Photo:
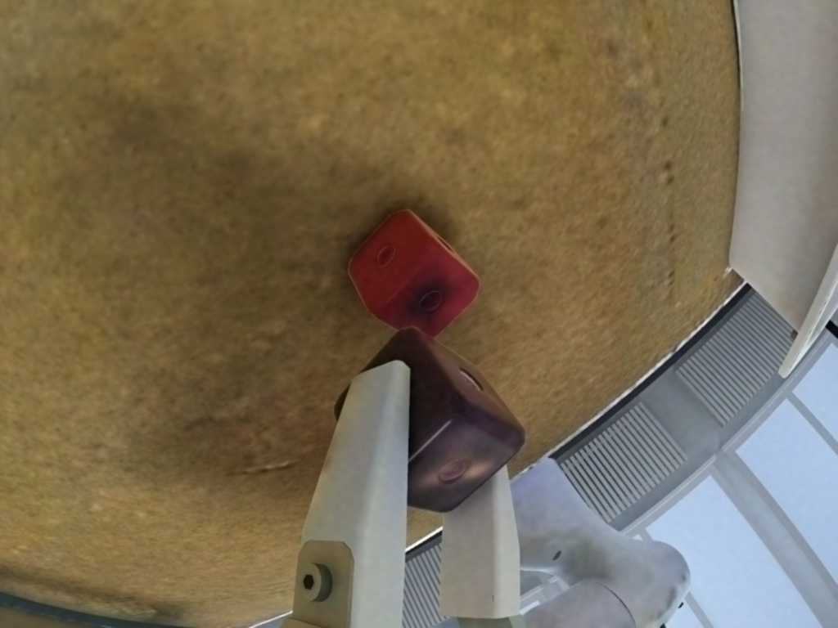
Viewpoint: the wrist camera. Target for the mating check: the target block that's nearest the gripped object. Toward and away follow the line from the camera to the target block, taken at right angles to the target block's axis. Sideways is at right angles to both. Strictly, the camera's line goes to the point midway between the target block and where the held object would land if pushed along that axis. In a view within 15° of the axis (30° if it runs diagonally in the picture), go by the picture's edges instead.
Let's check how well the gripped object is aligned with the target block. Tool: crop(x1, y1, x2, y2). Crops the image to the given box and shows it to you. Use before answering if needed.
crop(240, 150, 620, 530)
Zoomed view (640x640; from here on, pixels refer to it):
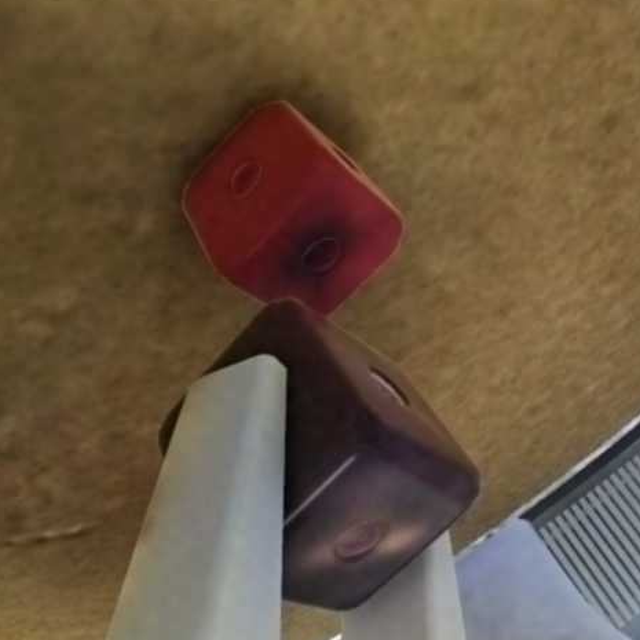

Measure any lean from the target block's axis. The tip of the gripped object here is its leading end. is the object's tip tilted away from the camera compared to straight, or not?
yes

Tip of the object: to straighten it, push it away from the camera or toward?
Toward

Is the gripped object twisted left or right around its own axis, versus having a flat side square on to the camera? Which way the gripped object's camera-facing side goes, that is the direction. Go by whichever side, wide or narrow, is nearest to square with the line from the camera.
left

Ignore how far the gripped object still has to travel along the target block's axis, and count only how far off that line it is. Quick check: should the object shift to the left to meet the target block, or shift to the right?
It should shift to the right.

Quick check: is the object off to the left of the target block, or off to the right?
It's off to the left.

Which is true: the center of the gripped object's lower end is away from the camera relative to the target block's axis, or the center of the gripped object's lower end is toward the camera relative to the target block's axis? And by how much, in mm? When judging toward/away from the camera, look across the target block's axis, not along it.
0 mm
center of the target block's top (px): [323, 256]
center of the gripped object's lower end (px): [278, 394]
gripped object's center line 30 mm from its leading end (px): [345, 515]
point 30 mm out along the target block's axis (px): [394, 357]
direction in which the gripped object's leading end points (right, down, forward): [-0.37, -0.52, 0.77]
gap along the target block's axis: 24 mm
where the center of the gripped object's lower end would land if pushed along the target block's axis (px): [234, 311]
